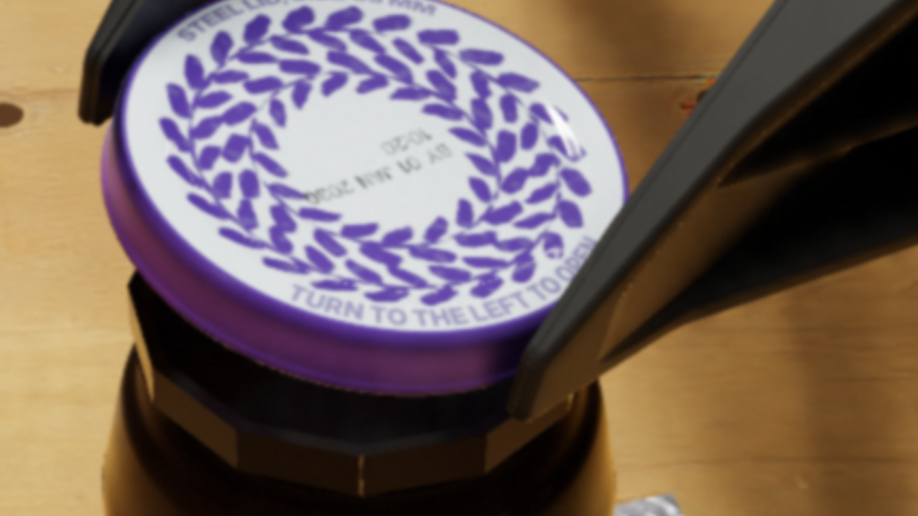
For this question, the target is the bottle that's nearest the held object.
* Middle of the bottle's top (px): (362, 288)
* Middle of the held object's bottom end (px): (364, 200)
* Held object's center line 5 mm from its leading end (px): (371, 171)
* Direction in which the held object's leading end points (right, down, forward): [-0.19, 0.69, 0.70]
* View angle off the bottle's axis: 48°
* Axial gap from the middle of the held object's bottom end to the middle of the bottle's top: 15 mm
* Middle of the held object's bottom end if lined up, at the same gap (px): (364, 201)
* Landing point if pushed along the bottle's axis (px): (361, 288)
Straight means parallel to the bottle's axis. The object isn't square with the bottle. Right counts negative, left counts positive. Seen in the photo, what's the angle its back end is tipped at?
-10°
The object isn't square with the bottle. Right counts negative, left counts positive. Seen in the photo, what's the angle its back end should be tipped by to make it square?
10°
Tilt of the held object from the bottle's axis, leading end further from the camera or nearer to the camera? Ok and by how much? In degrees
Further, 3°
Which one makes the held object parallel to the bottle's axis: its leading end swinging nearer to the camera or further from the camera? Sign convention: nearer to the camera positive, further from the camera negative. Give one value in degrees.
3
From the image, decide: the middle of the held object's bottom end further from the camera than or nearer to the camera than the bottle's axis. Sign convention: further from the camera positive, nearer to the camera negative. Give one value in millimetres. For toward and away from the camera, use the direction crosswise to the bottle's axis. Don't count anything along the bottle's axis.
0
